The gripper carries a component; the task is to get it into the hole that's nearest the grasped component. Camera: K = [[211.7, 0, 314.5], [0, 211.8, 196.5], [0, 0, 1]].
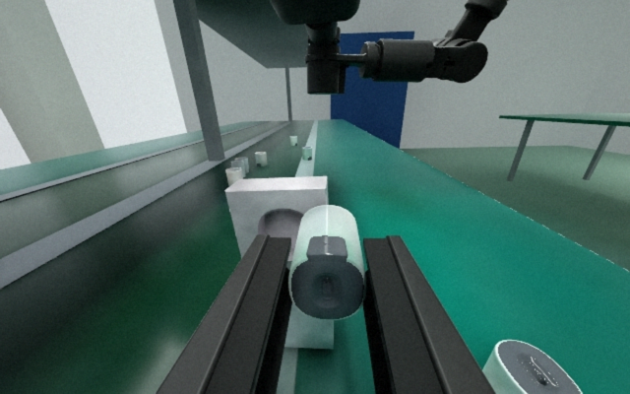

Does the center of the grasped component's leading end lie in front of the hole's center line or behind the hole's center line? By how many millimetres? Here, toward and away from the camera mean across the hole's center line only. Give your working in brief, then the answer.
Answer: Leading end at [328, 232], hole at [285, 236]
Gap along the axis ≈ 0.3 mm
Pushed straight in, it lands at [328, 232]
Its miss has a component of 12.4 px toward the viewer
Scale that way ≈ 1.73 px/mm
Offset = 12.4 / 1.73 = 7.2 mm
Answer: in front, 7.2 mm

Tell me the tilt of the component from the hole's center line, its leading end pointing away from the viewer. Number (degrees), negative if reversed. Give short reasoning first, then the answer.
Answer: If it were straight, the component would be seen about 33° from end-on
It's seen about 32° from end-on
Its back end leans 33 - 32 = 1° toward the viewer, so its leading end points away from the viewer
Answer: 1

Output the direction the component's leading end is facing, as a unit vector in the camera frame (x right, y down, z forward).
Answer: [0.07, -0.39, 0.92]

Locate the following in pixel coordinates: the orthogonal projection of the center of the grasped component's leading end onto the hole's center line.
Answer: [285, 236]
